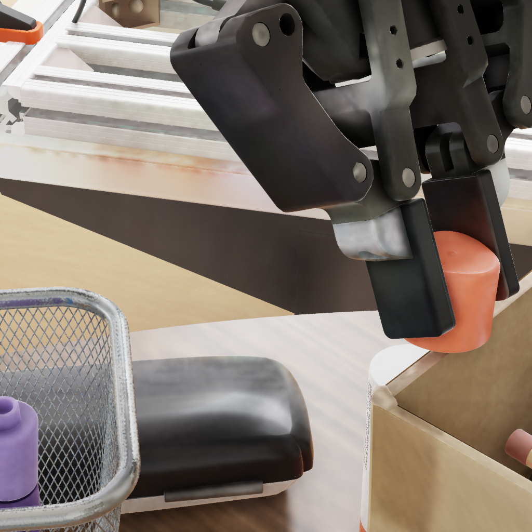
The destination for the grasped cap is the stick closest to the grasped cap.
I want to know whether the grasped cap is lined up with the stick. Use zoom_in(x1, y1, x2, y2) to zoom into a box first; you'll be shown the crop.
zoom_in(212, 160, 532, 480)
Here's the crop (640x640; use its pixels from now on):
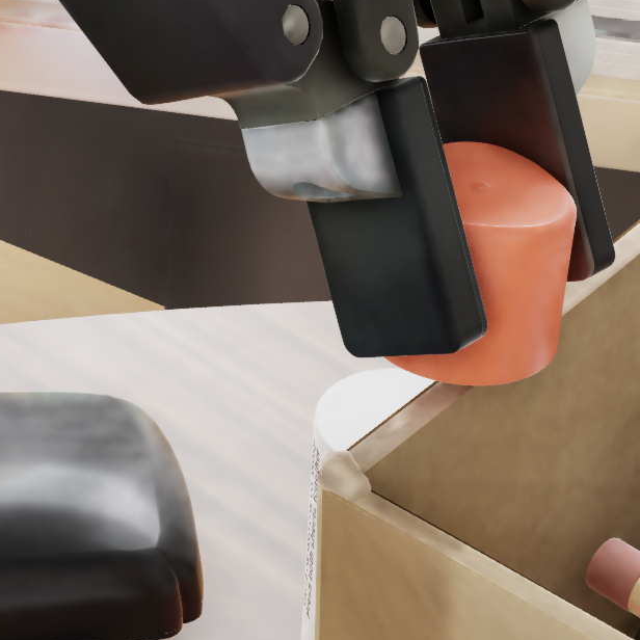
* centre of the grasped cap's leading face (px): [460, 334]
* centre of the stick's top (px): [400, 419]
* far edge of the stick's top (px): [405, 367]
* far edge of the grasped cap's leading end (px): [463, 286]
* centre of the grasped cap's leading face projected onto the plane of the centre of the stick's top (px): [447, 483]

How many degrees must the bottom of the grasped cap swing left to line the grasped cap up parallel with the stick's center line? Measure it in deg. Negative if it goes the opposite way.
-2

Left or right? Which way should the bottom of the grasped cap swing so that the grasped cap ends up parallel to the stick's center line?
right

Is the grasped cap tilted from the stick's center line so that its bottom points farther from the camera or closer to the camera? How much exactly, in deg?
closer, 6°

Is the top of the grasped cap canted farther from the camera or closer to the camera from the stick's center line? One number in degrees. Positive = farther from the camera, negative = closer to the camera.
6

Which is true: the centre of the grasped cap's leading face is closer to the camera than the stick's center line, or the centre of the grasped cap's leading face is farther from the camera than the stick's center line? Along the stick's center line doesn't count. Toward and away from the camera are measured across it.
closer

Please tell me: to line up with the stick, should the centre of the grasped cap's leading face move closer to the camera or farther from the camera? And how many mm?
farther, 14 mm
